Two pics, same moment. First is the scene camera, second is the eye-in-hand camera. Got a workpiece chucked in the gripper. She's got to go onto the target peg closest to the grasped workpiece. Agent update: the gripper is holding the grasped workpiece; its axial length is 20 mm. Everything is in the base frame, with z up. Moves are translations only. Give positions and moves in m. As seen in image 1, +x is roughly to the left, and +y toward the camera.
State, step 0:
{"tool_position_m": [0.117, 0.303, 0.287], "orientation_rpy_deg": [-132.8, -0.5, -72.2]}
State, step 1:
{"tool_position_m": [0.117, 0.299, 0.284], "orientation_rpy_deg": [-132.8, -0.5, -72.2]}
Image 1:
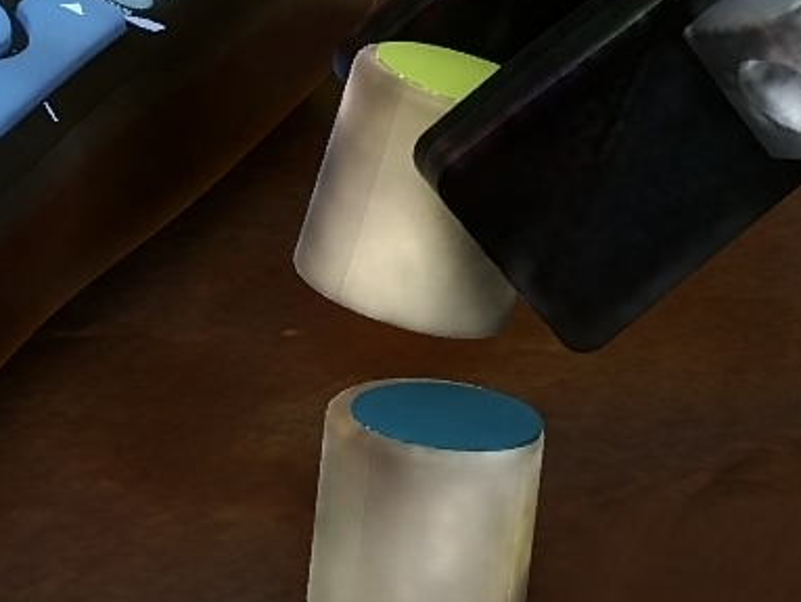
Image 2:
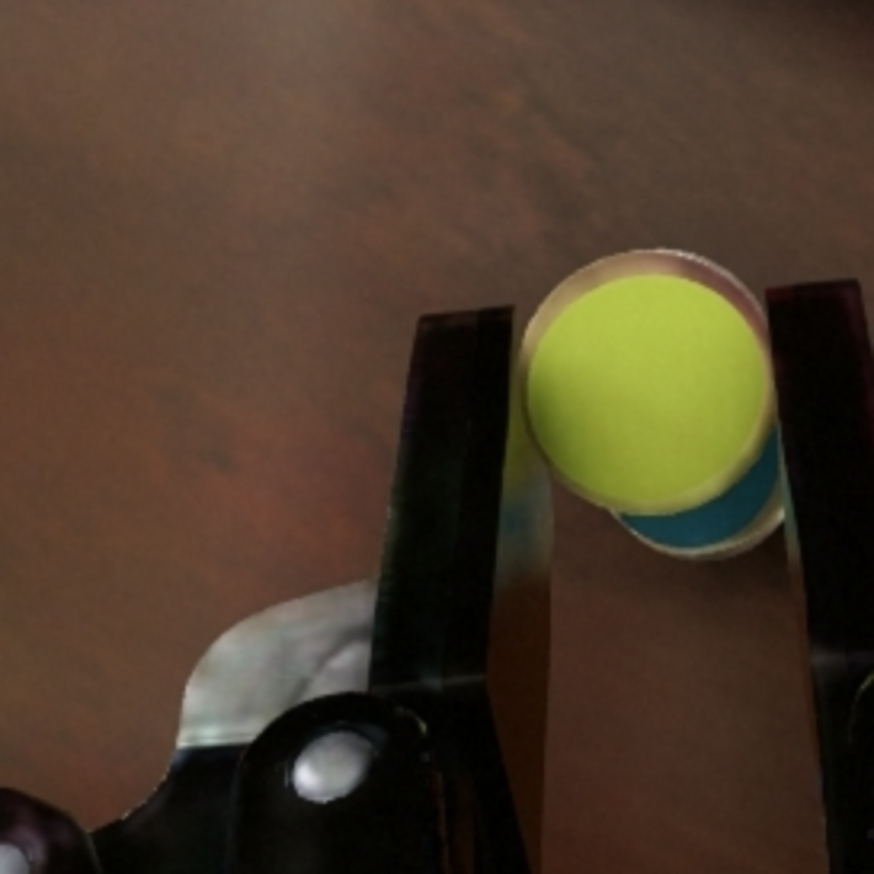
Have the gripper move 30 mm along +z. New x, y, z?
[0.117, 0.299, 0.314]
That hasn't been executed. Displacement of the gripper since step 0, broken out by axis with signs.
[0.000, -0.004, -0.003]
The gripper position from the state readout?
[0.117, 0.299, 0.284]
